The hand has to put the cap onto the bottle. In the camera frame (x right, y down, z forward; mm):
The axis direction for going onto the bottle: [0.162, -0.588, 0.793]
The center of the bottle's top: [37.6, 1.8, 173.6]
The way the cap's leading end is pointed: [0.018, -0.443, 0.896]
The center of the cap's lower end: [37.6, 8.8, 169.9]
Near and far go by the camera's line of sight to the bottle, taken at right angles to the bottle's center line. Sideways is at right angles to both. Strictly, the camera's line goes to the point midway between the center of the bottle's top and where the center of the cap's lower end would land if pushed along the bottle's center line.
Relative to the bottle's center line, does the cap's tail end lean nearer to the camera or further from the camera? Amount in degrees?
nearer, 9 degrees
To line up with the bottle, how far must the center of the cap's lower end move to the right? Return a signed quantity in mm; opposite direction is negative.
-0.7
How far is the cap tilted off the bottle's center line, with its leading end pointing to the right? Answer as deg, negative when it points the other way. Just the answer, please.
-9
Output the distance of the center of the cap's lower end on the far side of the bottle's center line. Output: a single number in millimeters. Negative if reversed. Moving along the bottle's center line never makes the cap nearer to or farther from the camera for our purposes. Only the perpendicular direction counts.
3.6
